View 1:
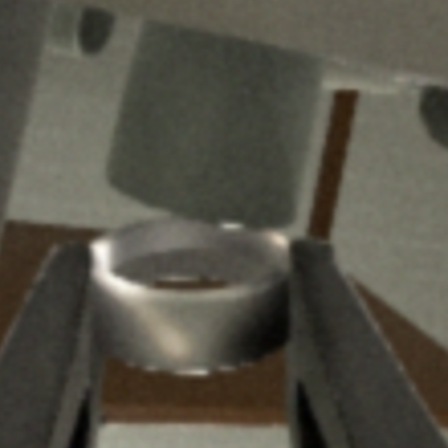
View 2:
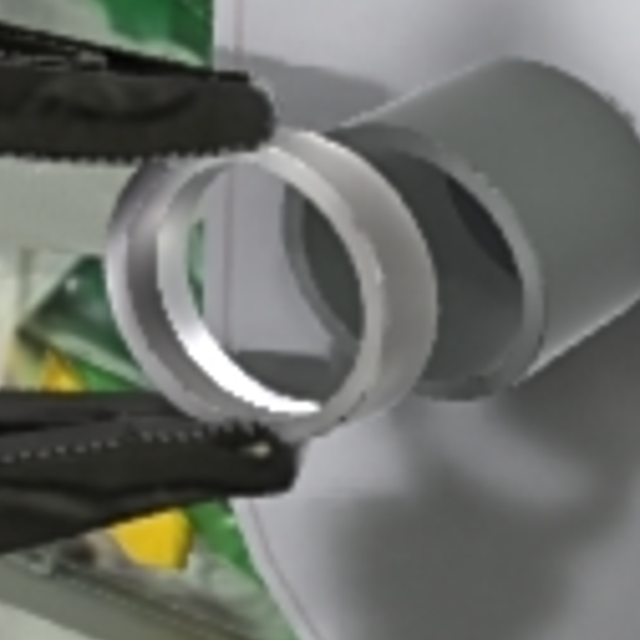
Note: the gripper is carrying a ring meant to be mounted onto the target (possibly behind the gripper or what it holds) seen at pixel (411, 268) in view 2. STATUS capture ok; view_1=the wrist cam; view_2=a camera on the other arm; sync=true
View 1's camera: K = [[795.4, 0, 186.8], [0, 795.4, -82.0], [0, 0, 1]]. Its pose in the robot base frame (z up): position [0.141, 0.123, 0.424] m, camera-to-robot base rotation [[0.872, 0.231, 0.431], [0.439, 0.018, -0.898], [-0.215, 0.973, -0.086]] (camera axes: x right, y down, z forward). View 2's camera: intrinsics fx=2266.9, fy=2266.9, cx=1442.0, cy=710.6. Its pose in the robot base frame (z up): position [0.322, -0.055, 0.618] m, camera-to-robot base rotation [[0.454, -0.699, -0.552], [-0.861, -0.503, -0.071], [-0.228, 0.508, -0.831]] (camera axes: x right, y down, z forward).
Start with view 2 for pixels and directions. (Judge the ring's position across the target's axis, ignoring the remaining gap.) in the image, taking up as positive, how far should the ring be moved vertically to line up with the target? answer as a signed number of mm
-3.5 mm
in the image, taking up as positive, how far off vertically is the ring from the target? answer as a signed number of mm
+3.5 mm
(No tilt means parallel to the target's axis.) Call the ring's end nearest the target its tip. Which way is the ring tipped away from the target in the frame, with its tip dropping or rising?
dropping
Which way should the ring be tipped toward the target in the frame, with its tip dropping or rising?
rising
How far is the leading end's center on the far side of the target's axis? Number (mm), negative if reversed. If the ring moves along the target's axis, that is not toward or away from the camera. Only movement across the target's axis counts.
6.5
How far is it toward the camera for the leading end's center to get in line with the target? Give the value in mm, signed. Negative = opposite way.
6.5
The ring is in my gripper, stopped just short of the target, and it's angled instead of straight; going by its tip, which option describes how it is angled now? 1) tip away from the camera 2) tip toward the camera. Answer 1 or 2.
1
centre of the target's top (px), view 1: (199, 194)
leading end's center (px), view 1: (190, 251)
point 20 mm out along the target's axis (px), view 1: (166, 347)
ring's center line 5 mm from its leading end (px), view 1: (190, 292)
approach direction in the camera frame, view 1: [0.22, -0.97, 0.09]
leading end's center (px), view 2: (301, 280)
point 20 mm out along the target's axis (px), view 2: (264, 352)
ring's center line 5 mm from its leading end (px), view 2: (265, 288)
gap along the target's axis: 5.1 mm
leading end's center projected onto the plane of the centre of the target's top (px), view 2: (338, 260)
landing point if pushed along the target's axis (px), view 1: (199, 209)
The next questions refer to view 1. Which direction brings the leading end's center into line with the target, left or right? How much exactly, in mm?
0.4 mm left
